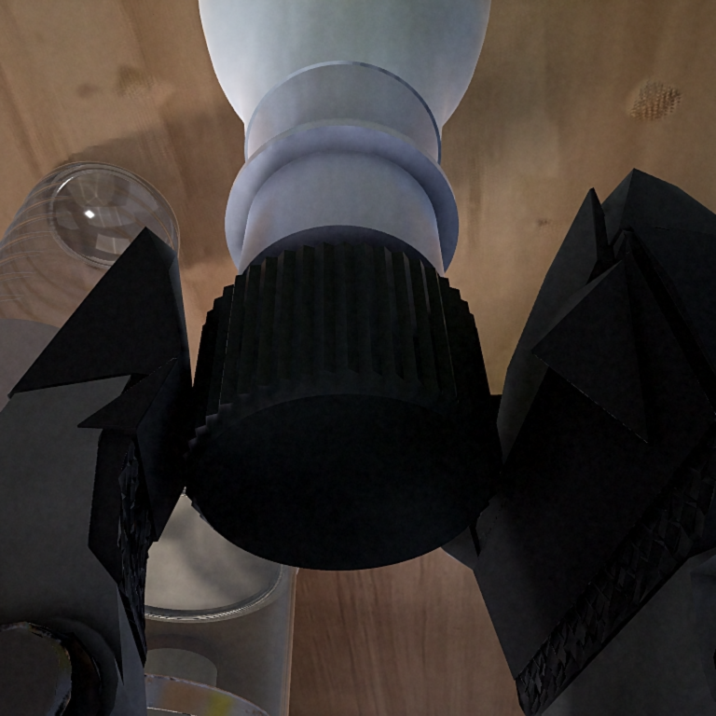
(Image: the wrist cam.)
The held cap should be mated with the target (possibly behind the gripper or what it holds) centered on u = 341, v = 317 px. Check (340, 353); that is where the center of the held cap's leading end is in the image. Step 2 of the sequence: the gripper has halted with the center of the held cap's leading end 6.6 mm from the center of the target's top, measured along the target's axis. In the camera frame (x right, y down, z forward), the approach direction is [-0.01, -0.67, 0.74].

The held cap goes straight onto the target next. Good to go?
Not yet. Swing the held cap's tail end 3° nearer to the camera, pivoting on its leading end. Then slide it straight on.
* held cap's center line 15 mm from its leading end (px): (342, 457)
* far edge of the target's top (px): (340, 395)
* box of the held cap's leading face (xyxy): [201, 240, 477, 440]
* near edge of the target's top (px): (342, 224)
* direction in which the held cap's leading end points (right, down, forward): [-0.03, -0.70, 0.71]
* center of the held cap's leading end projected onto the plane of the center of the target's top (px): (340, 316)
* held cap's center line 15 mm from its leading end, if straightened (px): (338, 452)
